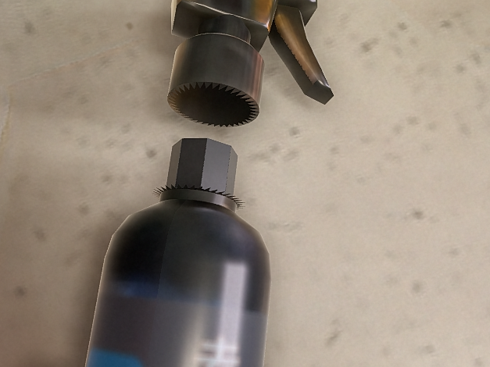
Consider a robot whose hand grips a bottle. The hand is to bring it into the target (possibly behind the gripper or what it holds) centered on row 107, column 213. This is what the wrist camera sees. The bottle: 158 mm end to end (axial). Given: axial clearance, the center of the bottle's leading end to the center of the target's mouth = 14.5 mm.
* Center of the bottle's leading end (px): (205, 150)
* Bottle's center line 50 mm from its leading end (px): (183, 310)
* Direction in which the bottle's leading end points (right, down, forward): [0.12, -0.97, 0.21]
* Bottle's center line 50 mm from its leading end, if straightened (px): (181, 310)
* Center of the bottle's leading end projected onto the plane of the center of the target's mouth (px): (211, 109)
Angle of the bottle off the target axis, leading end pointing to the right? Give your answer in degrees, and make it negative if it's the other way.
-0.6
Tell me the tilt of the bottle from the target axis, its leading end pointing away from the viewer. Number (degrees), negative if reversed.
0.0
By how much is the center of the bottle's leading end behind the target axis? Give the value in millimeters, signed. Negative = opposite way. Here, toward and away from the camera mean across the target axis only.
2
